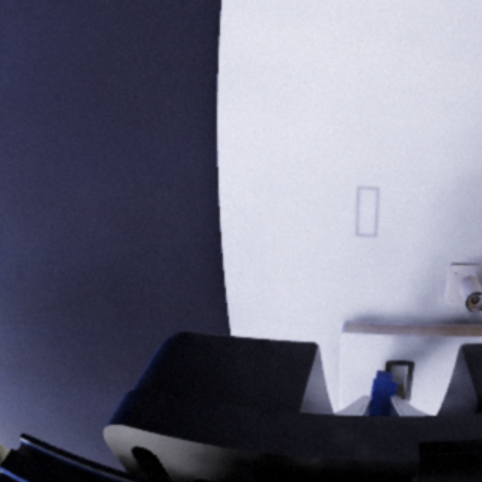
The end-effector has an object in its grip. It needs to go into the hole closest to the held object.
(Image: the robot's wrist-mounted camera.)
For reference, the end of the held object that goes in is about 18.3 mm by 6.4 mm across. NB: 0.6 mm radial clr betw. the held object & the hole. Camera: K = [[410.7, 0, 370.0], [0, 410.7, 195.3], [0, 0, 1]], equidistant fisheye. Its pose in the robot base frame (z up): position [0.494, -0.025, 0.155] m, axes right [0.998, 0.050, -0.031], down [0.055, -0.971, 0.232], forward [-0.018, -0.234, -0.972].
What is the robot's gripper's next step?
Swing the object's rear end 8° away from the camera, pivoting on its leading end. Twist it 8° counterclockwise, as seen from its rear end. Move the object 0.0076 m right. Then push it straight in.
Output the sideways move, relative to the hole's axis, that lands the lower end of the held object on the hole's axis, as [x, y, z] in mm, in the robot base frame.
[7.6, 0.1, 0.0]
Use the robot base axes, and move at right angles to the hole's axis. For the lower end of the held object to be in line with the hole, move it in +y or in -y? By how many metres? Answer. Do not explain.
0.0001 m +y
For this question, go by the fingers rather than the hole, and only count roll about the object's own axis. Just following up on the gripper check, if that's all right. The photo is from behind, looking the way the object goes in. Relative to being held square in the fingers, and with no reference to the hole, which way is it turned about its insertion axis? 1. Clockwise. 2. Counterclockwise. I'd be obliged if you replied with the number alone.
1
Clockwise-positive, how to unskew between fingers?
-10°
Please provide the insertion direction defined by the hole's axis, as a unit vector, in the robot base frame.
[0.00, 0.00, -1.00]
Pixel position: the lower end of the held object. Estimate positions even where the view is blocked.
(380, 389)
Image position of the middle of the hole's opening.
(398, 382)
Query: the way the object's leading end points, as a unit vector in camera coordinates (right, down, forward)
[0.04, -0.10, 0.99]
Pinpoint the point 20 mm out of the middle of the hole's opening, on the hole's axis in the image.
(399, 414)
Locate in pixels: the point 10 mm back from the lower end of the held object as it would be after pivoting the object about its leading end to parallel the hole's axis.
(380, 404)
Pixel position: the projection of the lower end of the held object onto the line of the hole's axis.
(398, 389)
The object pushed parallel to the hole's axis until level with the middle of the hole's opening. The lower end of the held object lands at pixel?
(380, 382)
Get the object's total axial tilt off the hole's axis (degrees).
8
